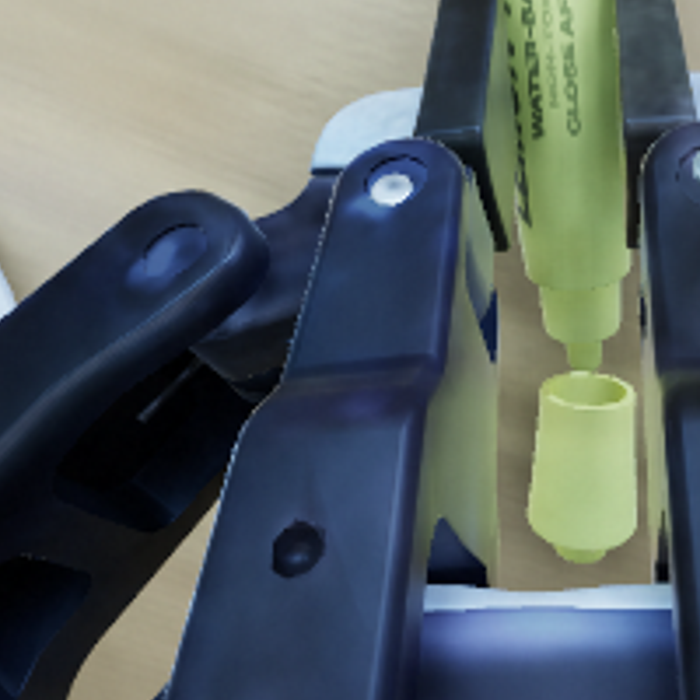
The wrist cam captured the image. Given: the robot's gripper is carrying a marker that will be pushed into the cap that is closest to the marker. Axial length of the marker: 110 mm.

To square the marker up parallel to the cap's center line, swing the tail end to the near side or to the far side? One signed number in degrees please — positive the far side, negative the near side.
+13
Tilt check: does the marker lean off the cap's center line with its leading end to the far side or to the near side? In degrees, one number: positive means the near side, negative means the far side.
-13
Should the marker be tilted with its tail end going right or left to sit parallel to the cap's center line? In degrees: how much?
right, 6°
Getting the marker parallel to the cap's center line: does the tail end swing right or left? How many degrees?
right, 6°
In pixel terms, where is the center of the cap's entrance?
(587, 389)
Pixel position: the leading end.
(586, 373)
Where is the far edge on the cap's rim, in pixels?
(588, 375)
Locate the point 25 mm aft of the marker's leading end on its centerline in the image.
(575, 232)
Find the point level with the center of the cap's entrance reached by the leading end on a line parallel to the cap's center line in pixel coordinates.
(585, 396)
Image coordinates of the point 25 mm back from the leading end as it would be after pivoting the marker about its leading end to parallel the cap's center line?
(592, 222)
